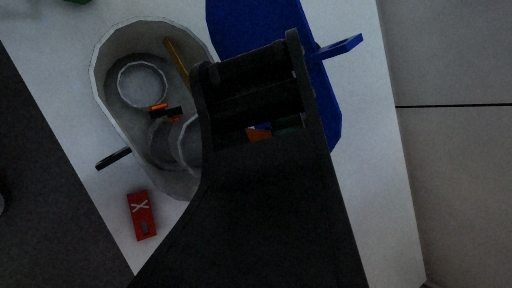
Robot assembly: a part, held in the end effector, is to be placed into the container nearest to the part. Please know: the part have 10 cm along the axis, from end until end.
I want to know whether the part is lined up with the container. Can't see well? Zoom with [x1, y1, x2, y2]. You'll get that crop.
[140, 70, 280, 210]
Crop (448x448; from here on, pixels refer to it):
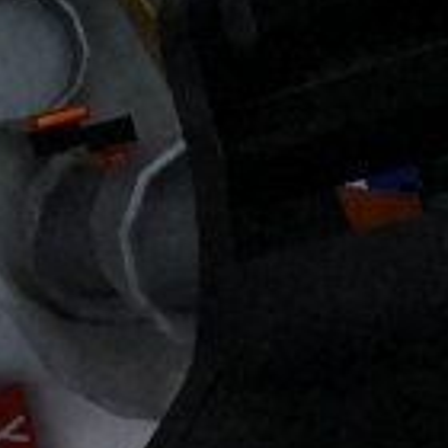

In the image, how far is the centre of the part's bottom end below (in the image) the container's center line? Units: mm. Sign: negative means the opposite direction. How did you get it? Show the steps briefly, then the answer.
Leading end at [191, 226], container at [124, 238]
Gap along the axis ≈ 75.8 mm
Pushed straight in, it lands at [128, 204]
Its miss has a component of 33.7 px up in the image
Scale that way ≈ 3.08 px/mm
Offset = 33.7 / 3.08 = 10.9 mm
=> -10.9

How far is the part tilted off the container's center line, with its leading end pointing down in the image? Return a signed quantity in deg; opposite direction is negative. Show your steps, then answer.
Leading end at [191, 226]
10 mm back along its center line: [202, 229]
If it were straight, that would be at [202, 230]
The difference has a component of 0.5 px up in the image
At about 4.27 px/mm, that's 0.5 / 4.27 = 0.1 mm
Its tail end leans asin(0.1 / 10) = 1° that way, so its leading end points down in the image
=> 1

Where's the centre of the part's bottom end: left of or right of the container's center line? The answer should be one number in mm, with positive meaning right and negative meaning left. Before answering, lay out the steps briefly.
Leading end at [191, 226], container at [124, 238]
Gap along the axis ≈ 75.8 mm
Pushed straight in, it lands at [128, 204]
Its miss has a component of 4.4 px right
Scale that way ≈ 3.16 px/mm
Offset = 4.4 / 3.16 = 1.4 mm
=> 1.4

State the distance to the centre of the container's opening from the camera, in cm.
28.3 cm

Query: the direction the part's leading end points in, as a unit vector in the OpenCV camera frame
[-0.45, -0.09, 0.89]
